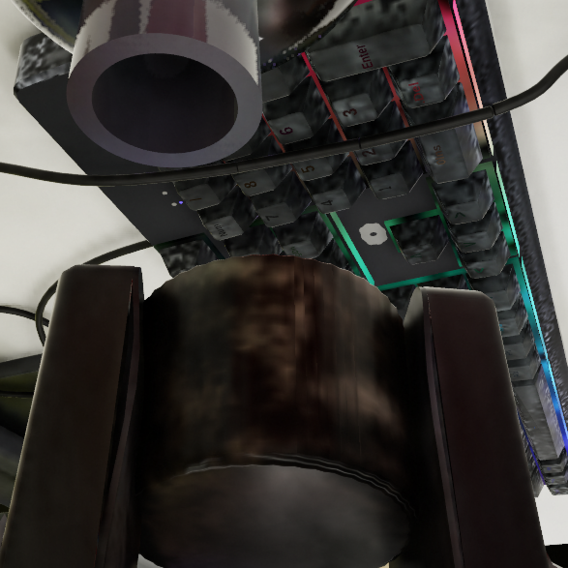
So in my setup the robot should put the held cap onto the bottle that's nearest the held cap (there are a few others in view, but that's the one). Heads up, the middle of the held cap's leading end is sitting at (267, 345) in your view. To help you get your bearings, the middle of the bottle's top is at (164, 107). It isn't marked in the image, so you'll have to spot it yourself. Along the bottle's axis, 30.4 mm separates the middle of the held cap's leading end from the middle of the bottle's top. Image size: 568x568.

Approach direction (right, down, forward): [0.02, -0.90, 0.43]
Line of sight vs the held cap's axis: 53 deg
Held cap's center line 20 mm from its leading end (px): (265, 531)
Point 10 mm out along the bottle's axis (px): (159, 178)
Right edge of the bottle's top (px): (262, 113)
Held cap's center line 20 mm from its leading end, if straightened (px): (265, 545)
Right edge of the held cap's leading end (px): (403, 352)
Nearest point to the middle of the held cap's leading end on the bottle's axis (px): (147, 345)
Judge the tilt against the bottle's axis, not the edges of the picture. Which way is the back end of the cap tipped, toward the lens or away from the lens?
Toward the lens
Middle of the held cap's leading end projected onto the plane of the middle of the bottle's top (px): (269, 106)
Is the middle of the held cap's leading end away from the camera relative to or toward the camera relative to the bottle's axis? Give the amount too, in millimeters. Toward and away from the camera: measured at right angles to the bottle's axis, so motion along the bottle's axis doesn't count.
Toward, 1 mm
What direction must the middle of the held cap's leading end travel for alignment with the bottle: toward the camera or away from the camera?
Away
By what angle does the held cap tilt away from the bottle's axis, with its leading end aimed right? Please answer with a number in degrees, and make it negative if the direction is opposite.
1
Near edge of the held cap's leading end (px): (280, 251)
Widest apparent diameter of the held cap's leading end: 276 px
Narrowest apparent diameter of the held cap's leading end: 165 px
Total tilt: 10 deg
